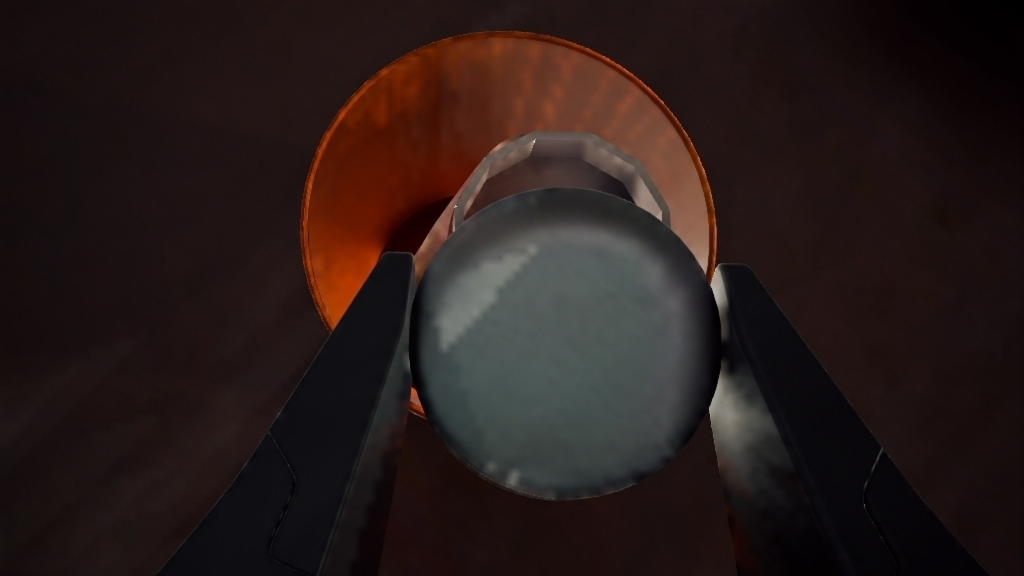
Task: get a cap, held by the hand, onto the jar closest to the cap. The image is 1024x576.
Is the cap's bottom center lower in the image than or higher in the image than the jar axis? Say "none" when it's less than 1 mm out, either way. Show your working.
Bottom at (558, 350), jar at (564, 236)
Gap along the axis ≈ 12.3 mm
Pushed straight on, it lands at (546, 359)
Its miss has a component of 124.1 px toward the bottom of the picture
Scale that way ≈ 6.22 px/mm
Offset = 124.1 / 6.22 = 20.0 mm
Final answer: Lower
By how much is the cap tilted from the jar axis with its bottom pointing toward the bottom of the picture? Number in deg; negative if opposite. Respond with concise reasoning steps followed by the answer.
Bottom at (558, 350)
10 mm back along its center line: (564, 339)
If it were straight, that would be at (569, 341)
The difference has a component of 1.5 px toward the top of the picture
At about 7.44 px/mm, that's 1.5 / 7.44 = 0.2 mm
Its top leans asin(0.2 / 10) = 1° that way, so its bottom points toward the bottom of the picture
Final answer: 1
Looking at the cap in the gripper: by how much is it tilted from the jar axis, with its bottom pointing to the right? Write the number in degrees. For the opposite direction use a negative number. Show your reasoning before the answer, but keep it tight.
Bottom at (558, 350)
10 mm back along its center line: (564, 339)
If it were straight, that would be at (569, 341)
The difference has a component of 4.9 px to the left
At about 7.4 px/mm, that's 4.9 / 7.4 = 0.7 mm
Its top leans asin(0.7 / 10) = 4° that way, so its bottom points to the right
Final answer: 4
